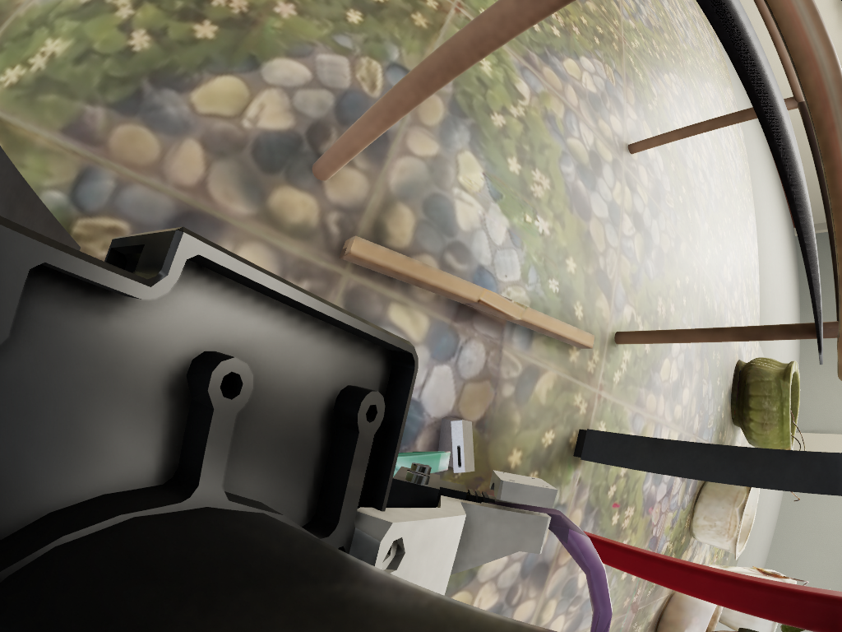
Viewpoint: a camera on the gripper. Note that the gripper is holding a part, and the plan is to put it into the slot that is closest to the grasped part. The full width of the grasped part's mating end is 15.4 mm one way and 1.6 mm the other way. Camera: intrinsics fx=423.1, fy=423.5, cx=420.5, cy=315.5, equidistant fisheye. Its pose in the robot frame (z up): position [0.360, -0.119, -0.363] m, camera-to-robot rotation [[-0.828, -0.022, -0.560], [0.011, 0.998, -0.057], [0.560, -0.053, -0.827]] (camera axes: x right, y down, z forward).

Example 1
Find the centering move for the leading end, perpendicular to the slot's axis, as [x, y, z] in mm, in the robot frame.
[-0.1, -2.8, -1.3]
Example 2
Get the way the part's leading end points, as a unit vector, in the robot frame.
[-0.86, 0.23, -0.46]
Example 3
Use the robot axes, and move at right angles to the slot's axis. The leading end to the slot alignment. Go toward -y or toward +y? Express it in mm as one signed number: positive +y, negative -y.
-3
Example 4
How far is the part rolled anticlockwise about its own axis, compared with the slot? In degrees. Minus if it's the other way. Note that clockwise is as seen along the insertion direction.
-14
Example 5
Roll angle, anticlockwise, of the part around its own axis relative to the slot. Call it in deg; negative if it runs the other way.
-14
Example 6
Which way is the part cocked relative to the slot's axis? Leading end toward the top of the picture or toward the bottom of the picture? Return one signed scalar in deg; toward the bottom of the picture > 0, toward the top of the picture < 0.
-1
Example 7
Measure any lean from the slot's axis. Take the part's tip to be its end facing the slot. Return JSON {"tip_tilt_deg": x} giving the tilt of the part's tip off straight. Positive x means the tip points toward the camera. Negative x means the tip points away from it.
{"tip_tilt_deg": 4}
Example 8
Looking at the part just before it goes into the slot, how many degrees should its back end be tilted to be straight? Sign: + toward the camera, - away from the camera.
+4°
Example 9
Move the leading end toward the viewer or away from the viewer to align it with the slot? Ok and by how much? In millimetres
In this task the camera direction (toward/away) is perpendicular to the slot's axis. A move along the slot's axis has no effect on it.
1 mm away
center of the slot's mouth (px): (459, 456)
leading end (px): (448, 460)
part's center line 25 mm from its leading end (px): (434, 461)
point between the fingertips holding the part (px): (19, 442)
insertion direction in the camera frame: [0.39, 0.30, 0.87]
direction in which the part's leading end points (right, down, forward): [0.45, 0.27, 0.85]
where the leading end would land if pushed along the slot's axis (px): (460, 460)
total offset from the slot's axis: 3 mm
